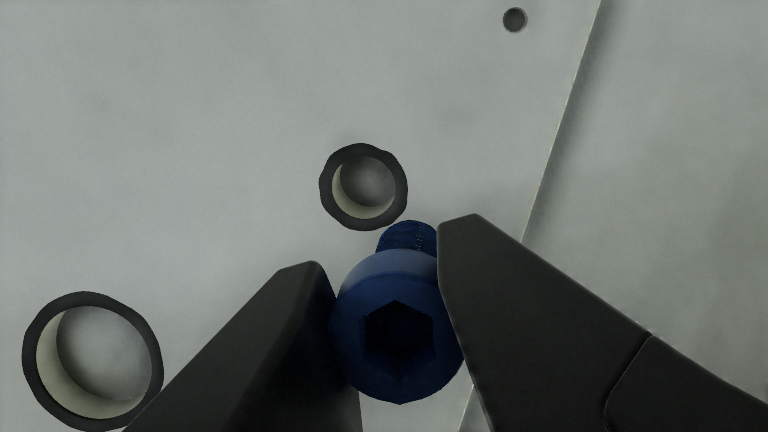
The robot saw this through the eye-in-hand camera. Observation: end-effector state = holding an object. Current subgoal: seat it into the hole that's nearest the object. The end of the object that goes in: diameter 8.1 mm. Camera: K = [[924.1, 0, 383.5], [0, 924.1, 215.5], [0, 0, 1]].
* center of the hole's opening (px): (363, 188)
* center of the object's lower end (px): (410, 251)
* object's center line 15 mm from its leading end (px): (404, 292)
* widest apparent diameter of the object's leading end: 69 px
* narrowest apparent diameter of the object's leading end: 65 px
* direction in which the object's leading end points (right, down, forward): [0.07, -0.24, 0.97]
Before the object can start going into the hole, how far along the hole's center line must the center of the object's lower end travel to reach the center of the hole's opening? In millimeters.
Unclear from nearly end-on: roughly 15 to 29 mm. A side view would help.
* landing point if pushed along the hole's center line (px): (418, 216)
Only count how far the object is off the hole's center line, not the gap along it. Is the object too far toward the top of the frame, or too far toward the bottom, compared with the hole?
Too far toward the bottom
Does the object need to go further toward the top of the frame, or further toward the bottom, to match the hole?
Further toward the top
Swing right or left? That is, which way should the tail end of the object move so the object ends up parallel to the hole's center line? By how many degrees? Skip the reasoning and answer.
1° left
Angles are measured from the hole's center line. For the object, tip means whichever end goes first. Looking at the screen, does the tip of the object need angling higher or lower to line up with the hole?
Lower
